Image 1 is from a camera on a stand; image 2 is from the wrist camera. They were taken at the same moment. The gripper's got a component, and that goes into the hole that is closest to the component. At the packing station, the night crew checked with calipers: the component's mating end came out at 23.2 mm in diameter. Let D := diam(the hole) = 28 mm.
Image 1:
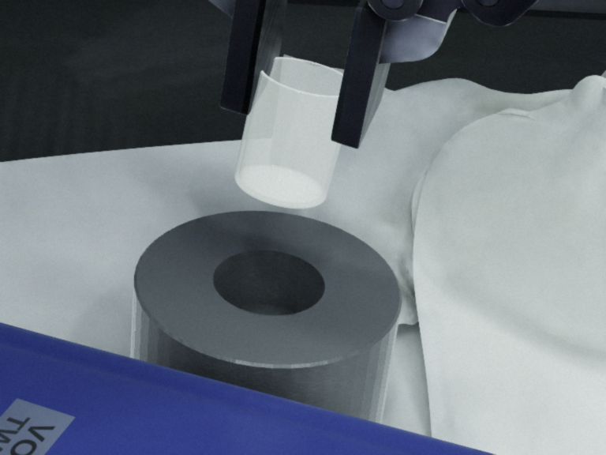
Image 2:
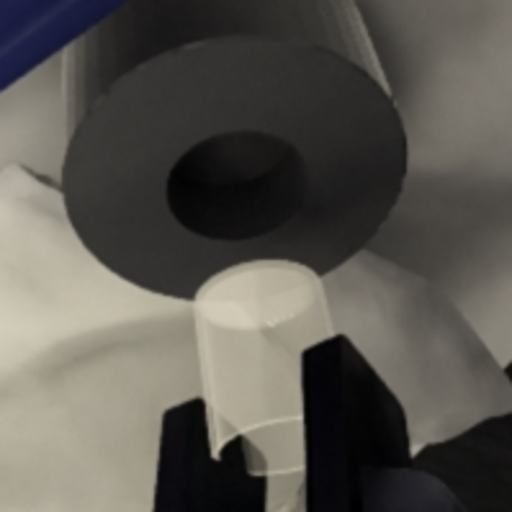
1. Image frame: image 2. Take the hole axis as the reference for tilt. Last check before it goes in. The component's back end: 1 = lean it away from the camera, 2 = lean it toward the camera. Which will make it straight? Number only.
2
